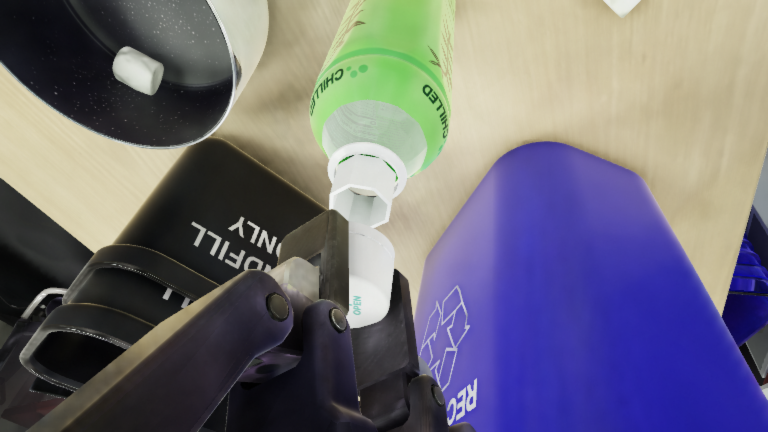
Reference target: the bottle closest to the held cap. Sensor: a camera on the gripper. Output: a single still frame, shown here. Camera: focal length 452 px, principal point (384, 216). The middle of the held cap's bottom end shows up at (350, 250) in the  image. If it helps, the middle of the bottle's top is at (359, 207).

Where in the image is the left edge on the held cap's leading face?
(305, 241)
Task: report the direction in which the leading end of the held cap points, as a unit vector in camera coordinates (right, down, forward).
[0.10, -0.72, 0.69]
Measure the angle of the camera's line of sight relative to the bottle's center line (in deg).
47
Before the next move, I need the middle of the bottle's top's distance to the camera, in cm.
17.1 cm
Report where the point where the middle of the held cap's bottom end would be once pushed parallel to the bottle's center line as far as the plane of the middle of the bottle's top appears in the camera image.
(361, 198)
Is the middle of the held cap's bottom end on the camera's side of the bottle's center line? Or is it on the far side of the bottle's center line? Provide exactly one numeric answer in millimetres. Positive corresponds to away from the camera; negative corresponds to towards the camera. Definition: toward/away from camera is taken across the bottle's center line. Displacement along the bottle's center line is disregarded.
-5
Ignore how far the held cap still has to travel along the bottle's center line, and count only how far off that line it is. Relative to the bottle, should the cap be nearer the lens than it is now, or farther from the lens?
Farther
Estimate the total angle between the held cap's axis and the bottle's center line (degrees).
1
